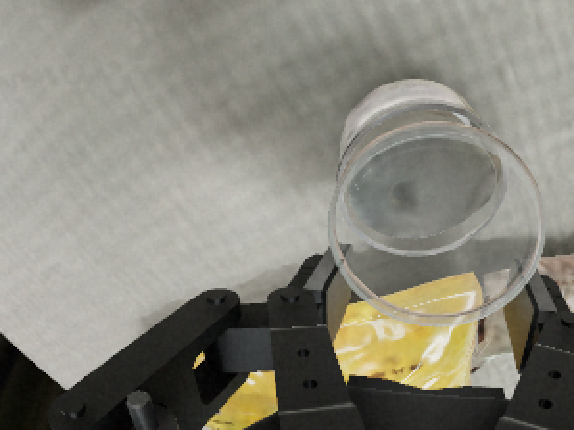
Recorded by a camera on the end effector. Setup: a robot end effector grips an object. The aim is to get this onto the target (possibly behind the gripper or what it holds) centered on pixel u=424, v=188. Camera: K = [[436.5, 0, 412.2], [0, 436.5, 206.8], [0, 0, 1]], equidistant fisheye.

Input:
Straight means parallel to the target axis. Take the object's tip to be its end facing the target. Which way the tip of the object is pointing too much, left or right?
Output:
It points too much to the right.

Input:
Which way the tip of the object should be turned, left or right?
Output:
It should be turned to the left.

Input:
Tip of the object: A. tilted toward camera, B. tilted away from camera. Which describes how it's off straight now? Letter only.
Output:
B

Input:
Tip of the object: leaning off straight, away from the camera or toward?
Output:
Away
